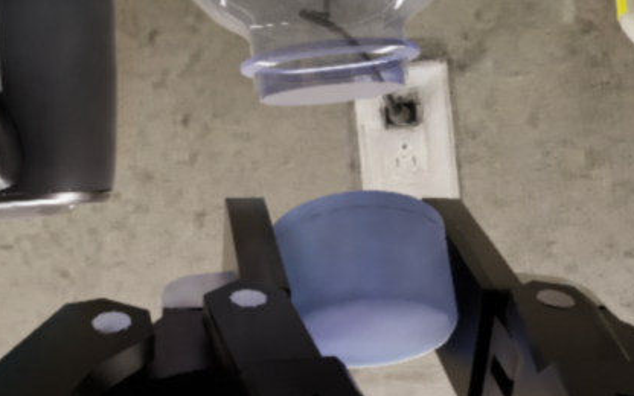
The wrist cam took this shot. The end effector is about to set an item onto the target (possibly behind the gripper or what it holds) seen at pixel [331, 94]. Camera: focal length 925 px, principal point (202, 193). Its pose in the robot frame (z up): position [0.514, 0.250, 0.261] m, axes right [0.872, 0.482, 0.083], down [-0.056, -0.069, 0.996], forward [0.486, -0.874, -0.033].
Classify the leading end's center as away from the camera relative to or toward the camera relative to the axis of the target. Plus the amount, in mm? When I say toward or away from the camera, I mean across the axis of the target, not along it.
1 mm away
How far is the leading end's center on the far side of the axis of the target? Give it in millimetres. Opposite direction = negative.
1
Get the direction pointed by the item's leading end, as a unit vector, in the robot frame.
[0.29, -0.41, -0.86]
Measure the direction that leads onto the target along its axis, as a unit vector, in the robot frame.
[0.00, 0.00, -1.00]
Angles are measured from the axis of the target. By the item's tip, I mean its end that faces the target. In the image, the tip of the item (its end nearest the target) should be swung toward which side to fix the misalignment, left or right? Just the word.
right
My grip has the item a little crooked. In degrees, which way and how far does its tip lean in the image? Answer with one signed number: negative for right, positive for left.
2°
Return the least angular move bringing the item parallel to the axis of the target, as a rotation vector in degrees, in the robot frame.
[25, 17, 0]
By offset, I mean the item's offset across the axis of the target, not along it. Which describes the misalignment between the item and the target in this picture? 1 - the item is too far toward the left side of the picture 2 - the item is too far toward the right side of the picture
2
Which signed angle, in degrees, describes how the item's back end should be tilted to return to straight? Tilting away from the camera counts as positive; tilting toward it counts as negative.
+30°
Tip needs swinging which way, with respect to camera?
Toward the camera.
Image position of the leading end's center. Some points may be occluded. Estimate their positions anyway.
(354, 236)
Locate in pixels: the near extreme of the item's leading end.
(349, 190)
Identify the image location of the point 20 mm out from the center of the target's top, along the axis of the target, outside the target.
(341, 210)
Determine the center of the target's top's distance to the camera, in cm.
16.2 cm
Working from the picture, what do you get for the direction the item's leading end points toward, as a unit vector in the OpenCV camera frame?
[-0.02, -0.85, 0.53]
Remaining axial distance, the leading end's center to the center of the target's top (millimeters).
25 mm
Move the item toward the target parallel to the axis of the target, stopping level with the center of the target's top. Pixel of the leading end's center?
(341, 94)
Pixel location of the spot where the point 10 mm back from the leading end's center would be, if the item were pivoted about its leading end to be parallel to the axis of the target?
(359, 294)
